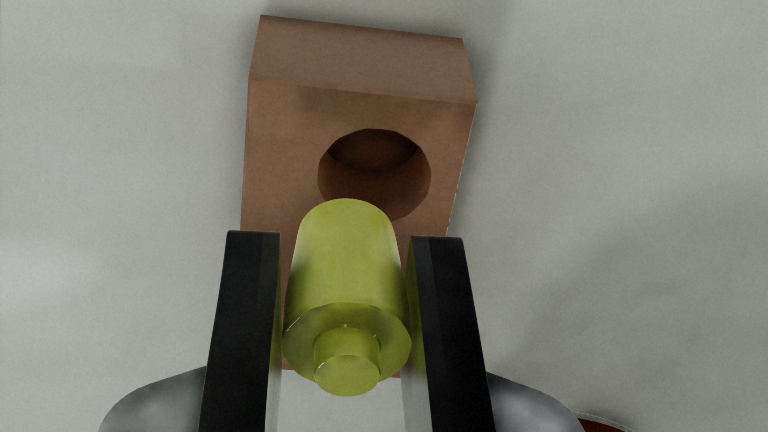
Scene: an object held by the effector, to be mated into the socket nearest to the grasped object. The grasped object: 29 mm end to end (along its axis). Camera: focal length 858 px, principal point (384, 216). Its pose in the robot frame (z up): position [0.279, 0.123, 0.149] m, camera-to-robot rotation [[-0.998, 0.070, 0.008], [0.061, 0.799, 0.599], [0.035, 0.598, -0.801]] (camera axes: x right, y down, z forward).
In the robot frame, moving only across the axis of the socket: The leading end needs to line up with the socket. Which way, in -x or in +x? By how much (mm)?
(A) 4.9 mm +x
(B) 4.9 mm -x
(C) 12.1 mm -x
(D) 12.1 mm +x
B

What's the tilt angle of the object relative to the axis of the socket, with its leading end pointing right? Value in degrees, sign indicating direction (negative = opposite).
0

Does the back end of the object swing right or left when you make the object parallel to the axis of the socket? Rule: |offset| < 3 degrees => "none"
none

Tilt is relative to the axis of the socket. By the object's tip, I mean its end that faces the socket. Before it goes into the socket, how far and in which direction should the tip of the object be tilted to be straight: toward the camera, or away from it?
3° away from the camera

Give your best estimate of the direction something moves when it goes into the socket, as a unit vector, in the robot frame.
[0.00, 0.00, -1.00]

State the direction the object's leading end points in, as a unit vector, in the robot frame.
[0.00, -0.06, -1.00]

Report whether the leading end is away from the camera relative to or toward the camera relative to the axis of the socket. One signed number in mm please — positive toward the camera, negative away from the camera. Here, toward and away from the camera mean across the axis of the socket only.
0.4
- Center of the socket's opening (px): (374, 178)
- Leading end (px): (345, 234)
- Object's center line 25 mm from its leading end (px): (346, 354)
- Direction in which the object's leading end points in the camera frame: [-0.04, -0.64, 0.77]
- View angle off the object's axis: 41 degrees
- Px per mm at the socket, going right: 5.7
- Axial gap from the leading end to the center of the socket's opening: 16.4 mm
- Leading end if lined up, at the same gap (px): (376, 235)
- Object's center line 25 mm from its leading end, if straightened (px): (345, 347)
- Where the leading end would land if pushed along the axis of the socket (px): (345, 176)
